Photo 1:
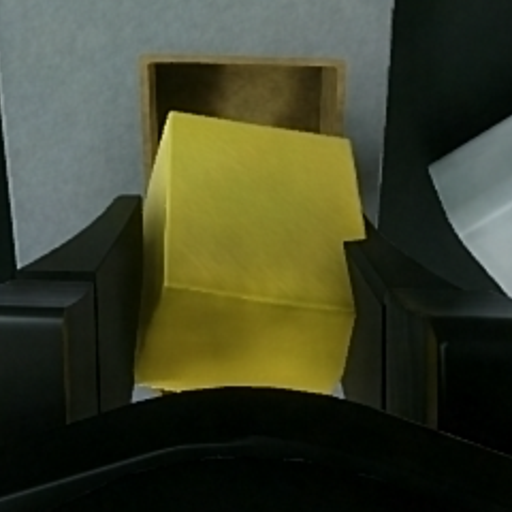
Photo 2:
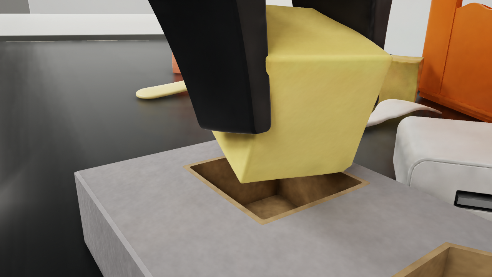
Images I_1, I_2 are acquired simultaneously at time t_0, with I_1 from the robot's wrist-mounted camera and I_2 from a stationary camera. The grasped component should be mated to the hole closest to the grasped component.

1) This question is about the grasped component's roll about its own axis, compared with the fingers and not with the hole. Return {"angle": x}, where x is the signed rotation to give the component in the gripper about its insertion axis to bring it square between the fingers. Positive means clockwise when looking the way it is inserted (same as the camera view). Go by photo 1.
{"angle": -13}
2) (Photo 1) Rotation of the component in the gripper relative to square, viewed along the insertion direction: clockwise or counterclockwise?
Clockwise
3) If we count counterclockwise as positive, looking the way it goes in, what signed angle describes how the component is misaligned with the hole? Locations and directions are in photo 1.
-12°
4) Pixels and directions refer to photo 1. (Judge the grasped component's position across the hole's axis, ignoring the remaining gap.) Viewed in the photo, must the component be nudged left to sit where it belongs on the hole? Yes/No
No
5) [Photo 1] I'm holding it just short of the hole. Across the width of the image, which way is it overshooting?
To the left.
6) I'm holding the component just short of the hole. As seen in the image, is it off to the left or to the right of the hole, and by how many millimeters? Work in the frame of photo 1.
To the left, 0.9 mm
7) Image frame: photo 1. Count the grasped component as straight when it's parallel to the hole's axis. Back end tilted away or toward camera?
away
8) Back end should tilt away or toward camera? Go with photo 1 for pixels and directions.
toward
